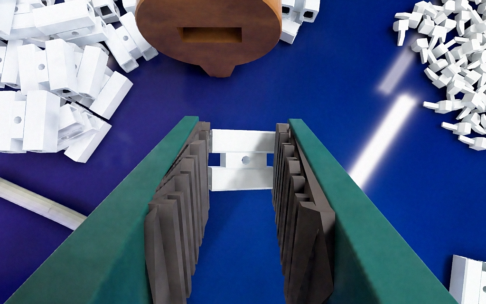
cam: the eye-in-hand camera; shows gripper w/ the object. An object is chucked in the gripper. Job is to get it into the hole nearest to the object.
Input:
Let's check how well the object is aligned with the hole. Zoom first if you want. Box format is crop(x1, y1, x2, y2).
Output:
crop(100, 0, 370, 270)
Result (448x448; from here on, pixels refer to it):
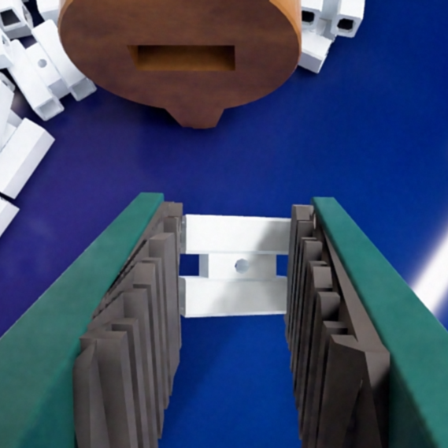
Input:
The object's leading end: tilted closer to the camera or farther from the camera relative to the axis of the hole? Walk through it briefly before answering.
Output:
If it were straight, the object would be seen about 78° from end-on
It's seen about 85° from end-on
Its rear end leans 85 - 78 = 7° farther from the camera, so its leading end points closer to the camera
Answer: Closer
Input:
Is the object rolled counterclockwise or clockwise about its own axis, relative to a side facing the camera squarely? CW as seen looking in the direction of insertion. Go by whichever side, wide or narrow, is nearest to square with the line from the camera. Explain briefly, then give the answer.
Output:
Across its leading end, its midline runs from (182, 216) to (285, 219)
Square to the camera, that would run from (181, 217) to (290, 218)
So it's rolled about 18° clockwise
Answer: Clockwise
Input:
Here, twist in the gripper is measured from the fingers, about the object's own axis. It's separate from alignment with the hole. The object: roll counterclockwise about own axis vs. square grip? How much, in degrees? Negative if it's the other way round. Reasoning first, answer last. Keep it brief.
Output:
Across its leading end, its midline runs from (182, 216) to (285, 219)
Square in the fingers, that would run from (181, 217) to (290, 218)
So it's rolled about 18° clockwise
Answer: -18
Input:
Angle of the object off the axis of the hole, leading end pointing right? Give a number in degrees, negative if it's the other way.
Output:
0
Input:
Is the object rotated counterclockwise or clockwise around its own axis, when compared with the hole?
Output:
Clockwise
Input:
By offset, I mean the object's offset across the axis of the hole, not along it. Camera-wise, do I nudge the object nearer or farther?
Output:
farther
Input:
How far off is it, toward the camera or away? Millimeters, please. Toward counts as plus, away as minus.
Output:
+6.1 mm
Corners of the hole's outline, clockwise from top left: (126, 45), (234, 45), (235, 70), (137, 70)
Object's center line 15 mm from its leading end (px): (235, 299)
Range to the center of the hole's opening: 10.0 cm
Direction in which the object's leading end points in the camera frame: [0.01, -1.00, 0.00]
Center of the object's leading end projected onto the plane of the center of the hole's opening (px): (236, 43)
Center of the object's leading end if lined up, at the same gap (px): (179, 223)
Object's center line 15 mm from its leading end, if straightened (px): (235, 300)
